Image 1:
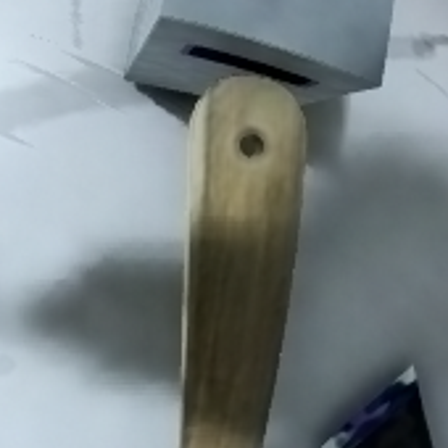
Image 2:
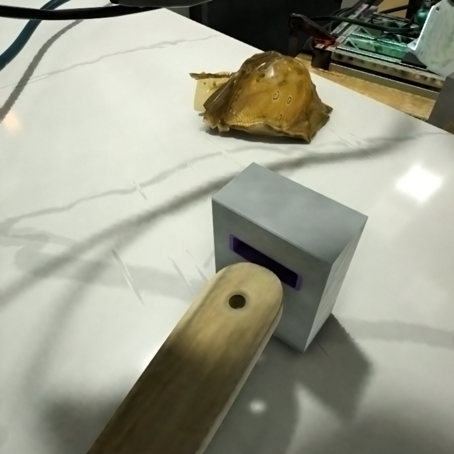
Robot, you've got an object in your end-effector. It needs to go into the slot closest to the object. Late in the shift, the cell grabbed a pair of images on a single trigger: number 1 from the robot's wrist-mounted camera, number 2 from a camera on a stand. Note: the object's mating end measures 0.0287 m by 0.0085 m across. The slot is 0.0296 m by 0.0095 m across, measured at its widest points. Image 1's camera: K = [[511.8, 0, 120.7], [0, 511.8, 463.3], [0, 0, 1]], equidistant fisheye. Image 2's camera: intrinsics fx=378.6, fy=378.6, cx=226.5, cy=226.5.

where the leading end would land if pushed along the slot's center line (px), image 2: (265,267)
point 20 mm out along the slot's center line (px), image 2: (231,297)
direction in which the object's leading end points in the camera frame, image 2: [0.51, -0.65, 0.57]

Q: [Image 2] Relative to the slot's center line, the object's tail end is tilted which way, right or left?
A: right

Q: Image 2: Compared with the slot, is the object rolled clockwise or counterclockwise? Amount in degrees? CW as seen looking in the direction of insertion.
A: 5 deg counterclockwise
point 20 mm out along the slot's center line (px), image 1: (236,139)
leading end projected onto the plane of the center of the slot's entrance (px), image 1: (252,68)
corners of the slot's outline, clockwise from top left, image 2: (233,236), (298,274), (295,289), (233,251)
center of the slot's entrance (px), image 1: (250,65)
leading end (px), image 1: (250,77)
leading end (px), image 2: (261,271)
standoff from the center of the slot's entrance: 2.5 mm
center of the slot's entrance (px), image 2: (263,262)
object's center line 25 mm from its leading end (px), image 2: (229,323)
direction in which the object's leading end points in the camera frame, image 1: [0.02, -0.85, -0.52]
